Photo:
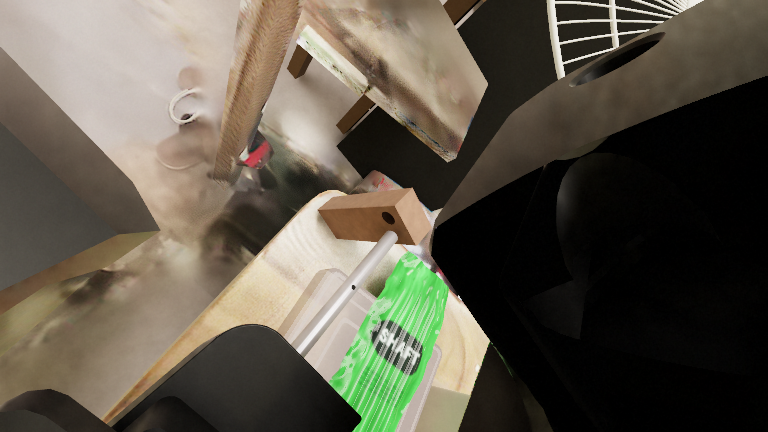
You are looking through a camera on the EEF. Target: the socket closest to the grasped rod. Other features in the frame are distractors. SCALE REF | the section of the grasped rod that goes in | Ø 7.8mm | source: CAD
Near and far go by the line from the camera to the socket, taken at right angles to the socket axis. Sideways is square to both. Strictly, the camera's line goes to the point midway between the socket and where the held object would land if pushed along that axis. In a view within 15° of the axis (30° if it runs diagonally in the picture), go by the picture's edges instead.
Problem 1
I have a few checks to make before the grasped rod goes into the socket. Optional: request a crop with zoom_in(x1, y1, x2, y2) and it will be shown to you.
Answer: zoom_in(360, 170, 460, 270)
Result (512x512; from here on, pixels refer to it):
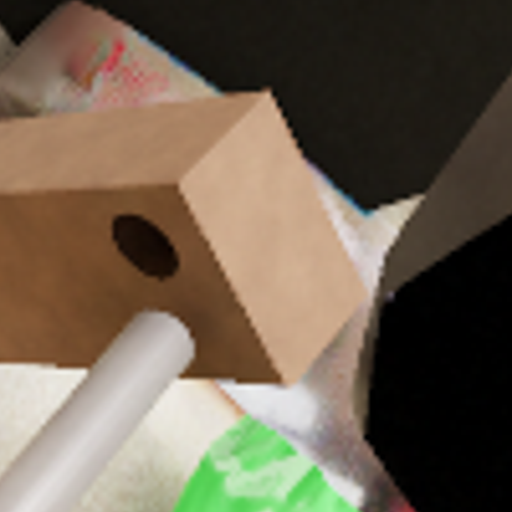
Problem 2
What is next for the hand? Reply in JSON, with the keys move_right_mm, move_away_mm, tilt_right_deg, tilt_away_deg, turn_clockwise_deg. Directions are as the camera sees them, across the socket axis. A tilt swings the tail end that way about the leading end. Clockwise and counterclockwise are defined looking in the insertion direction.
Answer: {"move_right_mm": -8.3, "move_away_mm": -2.5, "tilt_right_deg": -2, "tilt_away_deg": 5, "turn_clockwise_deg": 0}
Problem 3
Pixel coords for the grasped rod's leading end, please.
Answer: x=168, y=332
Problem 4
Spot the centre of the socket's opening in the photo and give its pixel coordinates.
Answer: x=144, y=246
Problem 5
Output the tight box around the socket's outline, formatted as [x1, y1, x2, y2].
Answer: [111, 213, 178, 279]
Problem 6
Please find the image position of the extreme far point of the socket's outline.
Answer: x=130, y=263
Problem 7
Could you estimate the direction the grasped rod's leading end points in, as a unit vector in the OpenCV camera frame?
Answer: [0.53, -0.58, 0.61]
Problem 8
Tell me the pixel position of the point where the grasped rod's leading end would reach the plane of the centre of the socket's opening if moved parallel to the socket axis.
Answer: x=191, y=306
